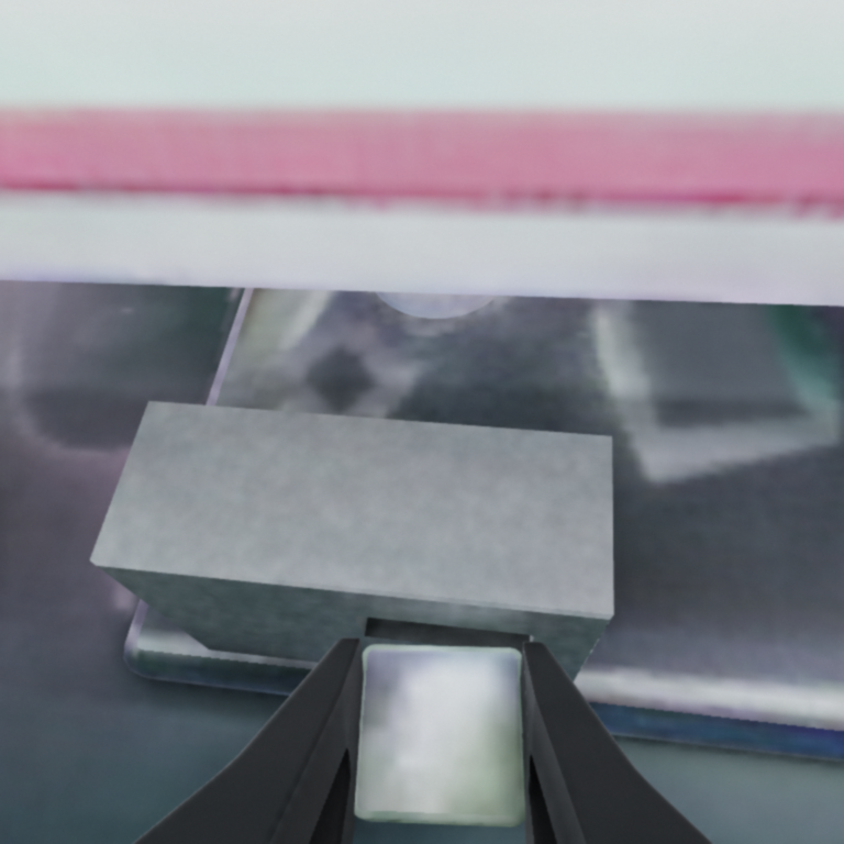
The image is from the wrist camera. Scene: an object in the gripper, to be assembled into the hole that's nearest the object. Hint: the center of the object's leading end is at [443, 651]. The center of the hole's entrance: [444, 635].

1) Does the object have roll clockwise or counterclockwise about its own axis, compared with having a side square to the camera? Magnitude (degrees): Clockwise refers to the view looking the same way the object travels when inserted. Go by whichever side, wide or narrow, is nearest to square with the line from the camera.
1° counterclockwise
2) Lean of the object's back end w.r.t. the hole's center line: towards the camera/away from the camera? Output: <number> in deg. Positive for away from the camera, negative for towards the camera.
-1
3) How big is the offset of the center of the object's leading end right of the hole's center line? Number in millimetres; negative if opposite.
0
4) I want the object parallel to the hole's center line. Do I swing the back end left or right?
Left
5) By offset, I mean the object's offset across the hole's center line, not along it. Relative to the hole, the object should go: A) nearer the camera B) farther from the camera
B
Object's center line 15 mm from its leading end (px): [440, 756]
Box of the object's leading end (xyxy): [362, 642, 523, 660]
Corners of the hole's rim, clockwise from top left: [353, 615], [534, 635], [528, 654], [364, 636]
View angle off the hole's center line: 76°
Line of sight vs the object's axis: 77°
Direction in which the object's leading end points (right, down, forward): [0.04, -0.86, 0.51]
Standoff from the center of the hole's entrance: 3 mm
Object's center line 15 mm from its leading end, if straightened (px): [431, 755]
